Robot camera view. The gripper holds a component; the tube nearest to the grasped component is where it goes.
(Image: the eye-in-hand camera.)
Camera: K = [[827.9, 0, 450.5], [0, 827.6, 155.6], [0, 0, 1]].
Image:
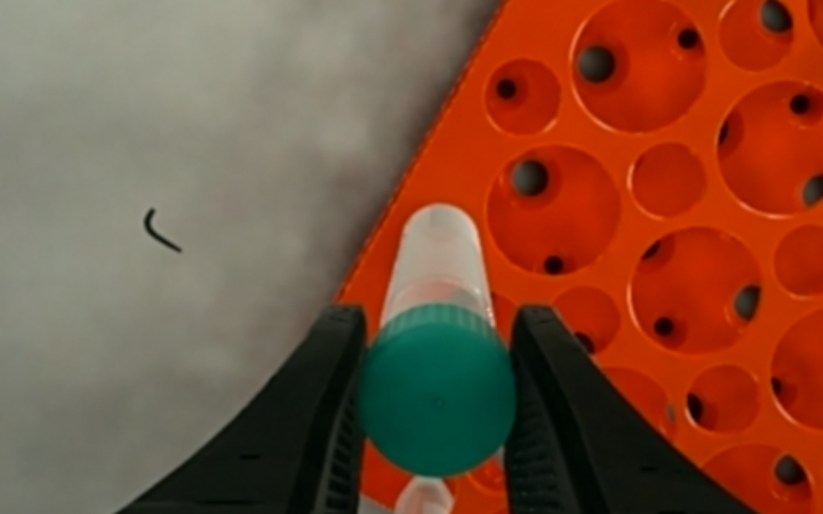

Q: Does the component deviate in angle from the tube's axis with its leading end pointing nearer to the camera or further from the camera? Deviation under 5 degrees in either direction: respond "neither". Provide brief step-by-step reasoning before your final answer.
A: If it were straight, the component would be seen about 21° from end-on
It's seen about 19° from end-on
Its back end leans 21 - 19 = 2° nearer to the camera, so its leading end points further from the camera
So: neither
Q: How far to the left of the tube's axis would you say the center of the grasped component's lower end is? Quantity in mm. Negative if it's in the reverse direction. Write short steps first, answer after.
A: Leading end at [438, 375], tube at [437, 330]
Gap along the axis ≈ 2.4 mm
Pushed straight on, it lands at [438, 369]
Its miss has a component of 2.0 px to the right
Scale that way ≈ 6.88 px/mm
Offset = 2.0 / 6.88 = 0.3 mm
So: -0.3
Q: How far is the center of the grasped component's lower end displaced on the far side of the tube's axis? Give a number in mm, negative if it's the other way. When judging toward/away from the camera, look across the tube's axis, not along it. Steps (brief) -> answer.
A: Leading end at [438, 375], tube at [437, 330]
Gap along the axis ≈ 2.4 mm
Pushed straight on, it lands at [438, 369]
Its miss has a component of 39.4 px further from the camera
Scale that way ≈ 6.64 px/mm
Offset = 39.4 / 6.64 = 5.9 mm
So: 5.9
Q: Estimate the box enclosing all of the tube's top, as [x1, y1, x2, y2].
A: [380, 273, 495, 385]
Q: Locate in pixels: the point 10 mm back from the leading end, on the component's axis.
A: [437, 401]
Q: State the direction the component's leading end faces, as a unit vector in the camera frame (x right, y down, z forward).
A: [-0.01, -0.07, 1.00]
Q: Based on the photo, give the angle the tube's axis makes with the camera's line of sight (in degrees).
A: 18
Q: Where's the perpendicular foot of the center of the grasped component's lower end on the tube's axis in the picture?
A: [437, 335]
